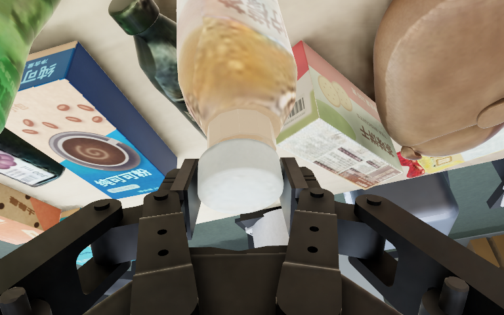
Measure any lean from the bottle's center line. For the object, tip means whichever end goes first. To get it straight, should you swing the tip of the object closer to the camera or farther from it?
closer
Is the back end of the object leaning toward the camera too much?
Yes
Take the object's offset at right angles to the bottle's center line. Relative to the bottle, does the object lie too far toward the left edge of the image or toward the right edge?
It lies too far toward the left edge.
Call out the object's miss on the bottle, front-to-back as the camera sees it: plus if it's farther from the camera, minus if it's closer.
+2.1 mm
